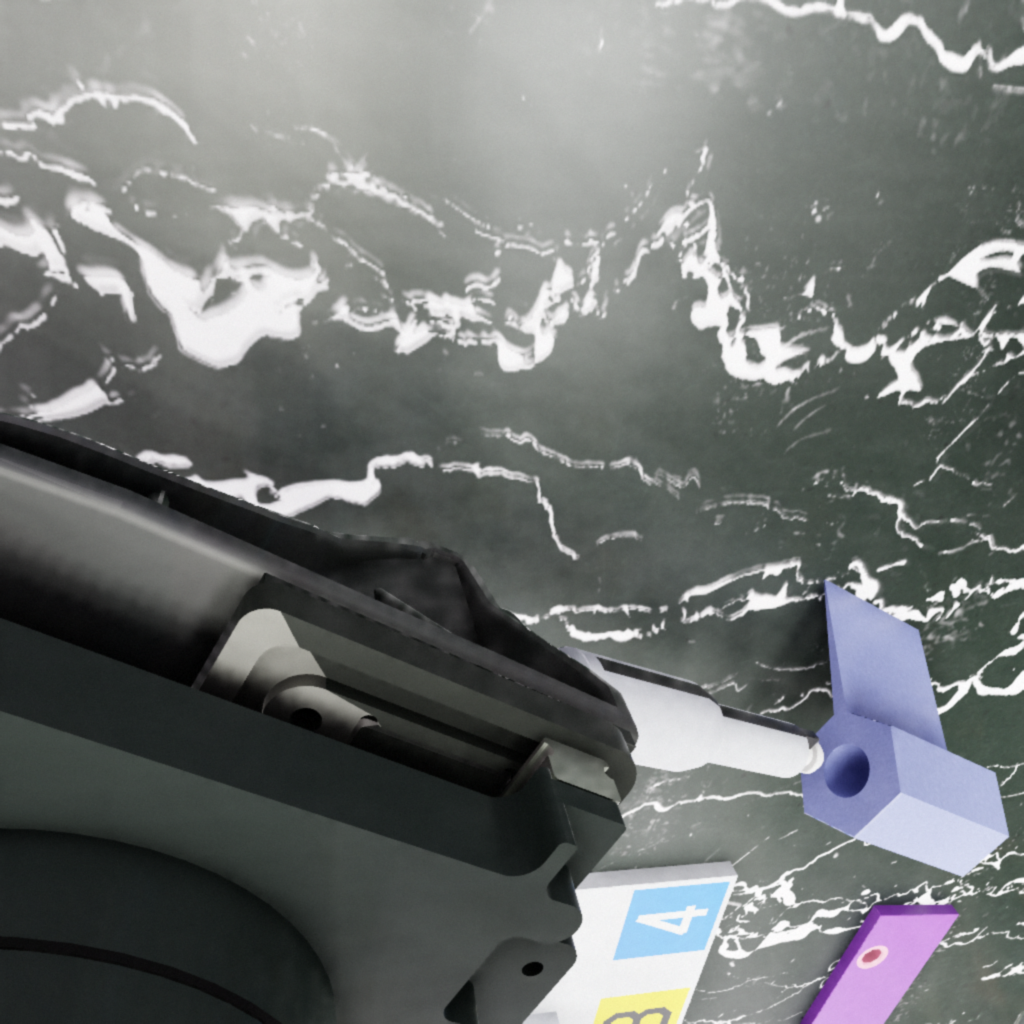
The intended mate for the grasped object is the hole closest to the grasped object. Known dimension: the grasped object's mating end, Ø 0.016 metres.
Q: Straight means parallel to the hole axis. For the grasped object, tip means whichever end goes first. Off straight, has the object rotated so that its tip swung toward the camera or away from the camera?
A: Away from the camera
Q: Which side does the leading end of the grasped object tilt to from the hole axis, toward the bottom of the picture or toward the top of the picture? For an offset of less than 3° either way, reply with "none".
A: up
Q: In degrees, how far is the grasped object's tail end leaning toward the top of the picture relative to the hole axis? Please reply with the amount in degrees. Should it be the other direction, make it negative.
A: -5.2
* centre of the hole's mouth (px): (846, 770)
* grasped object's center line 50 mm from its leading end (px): (707, 731)
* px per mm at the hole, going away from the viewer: 2.7
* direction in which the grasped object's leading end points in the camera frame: [0.77, 0.30, 0.56]
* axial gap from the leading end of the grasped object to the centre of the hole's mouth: 15.4 mm
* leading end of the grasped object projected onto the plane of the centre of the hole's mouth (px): (845, 769)
